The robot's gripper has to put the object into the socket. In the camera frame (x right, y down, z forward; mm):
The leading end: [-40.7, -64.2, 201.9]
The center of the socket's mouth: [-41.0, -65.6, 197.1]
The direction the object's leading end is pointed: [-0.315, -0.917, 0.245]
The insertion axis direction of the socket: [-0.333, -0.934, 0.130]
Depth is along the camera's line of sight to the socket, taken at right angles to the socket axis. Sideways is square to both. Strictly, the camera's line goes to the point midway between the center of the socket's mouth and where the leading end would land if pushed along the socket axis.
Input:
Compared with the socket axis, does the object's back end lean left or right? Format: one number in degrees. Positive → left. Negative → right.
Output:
1
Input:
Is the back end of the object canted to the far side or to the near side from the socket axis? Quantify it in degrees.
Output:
7 degrees to the near side
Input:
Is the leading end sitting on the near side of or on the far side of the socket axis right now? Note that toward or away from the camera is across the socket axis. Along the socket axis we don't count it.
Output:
far side
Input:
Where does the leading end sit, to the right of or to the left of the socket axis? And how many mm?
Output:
0 mm
